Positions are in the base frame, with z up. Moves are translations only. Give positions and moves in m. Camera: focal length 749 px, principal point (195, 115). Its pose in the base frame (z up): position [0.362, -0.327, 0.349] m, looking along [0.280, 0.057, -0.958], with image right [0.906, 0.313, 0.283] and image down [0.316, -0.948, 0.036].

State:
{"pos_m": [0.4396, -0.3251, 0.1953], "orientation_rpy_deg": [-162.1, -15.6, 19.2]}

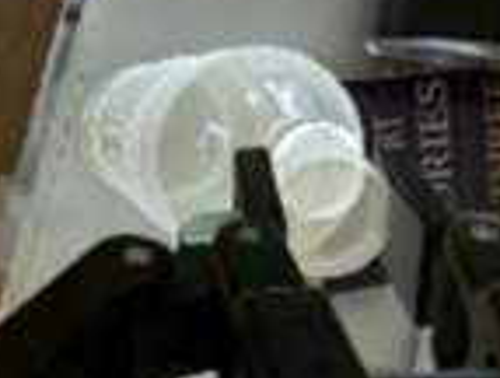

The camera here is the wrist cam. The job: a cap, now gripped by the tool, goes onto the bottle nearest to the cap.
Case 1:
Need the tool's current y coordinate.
-0.3251 m

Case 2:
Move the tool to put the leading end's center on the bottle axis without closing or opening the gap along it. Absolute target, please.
[0.4426, -0.3181, 0.1953]

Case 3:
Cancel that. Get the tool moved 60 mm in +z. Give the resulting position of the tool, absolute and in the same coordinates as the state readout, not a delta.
[0.4396, -0.3251, 0.2553]
